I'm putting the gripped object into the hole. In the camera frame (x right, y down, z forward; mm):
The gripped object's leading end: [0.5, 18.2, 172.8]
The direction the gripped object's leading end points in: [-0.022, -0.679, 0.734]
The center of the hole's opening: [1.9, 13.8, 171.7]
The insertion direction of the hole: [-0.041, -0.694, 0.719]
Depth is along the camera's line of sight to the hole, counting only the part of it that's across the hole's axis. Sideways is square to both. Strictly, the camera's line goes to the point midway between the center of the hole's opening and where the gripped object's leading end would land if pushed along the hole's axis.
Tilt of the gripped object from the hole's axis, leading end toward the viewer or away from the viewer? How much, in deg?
Away, 1°

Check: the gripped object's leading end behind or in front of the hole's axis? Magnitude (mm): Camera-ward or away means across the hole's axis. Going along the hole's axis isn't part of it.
Behind, 4 mm

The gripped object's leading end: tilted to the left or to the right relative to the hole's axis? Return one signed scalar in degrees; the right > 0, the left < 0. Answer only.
+1

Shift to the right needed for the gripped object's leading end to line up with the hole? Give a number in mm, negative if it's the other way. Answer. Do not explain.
+2
